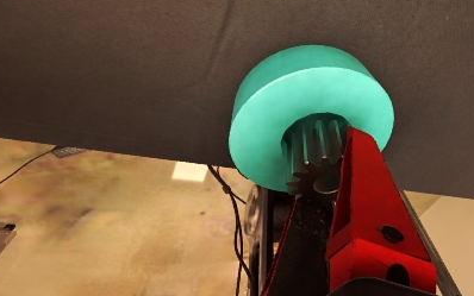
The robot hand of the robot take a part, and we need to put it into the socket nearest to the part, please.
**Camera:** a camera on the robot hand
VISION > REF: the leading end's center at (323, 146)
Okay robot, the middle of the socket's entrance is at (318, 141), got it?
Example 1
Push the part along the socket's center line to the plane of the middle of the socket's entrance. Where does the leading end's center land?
(322, 143)

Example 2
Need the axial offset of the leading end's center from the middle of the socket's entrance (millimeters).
2 mm

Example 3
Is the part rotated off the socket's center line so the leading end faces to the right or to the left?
right

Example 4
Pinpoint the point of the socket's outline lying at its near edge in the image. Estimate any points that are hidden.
(309, 114)

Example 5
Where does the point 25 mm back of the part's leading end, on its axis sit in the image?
(329, 183)

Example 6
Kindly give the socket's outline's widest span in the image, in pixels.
74 px

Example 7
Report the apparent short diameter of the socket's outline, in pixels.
52 px

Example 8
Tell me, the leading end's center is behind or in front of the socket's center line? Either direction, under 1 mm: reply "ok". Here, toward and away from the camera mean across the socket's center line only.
behind

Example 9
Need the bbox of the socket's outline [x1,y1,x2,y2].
[280, 112, 353, 166]

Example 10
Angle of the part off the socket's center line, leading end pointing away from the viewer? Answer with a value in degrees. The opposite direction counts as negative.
-0.2
